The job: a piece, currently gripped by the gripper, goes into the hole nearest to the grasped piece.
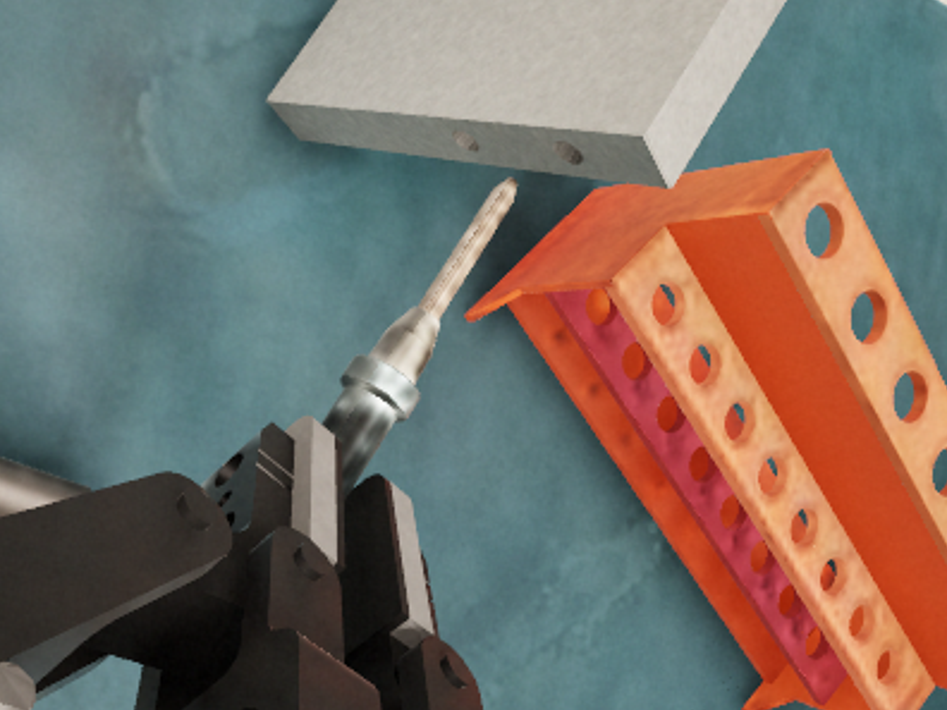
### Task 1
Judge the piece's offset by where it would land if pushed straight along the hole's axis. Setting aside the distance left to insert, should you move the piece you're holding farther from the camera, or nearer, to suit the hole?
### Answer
Nearer
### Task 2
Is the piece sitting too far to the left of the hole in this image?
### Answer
Yes
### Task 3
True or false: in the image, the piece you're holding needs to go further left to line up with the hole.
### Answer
False
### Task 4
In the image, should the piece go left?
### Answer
No
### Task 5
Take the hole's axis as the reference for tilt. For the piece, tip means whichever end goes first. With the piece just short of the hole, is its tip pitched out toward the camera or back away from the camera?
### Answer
Back away from the camera
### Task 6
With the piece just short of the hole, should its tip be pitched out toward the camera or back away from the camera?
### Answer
Out toward the camera
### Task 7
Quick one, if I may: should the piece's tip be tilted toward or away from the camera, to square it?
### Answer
Toward
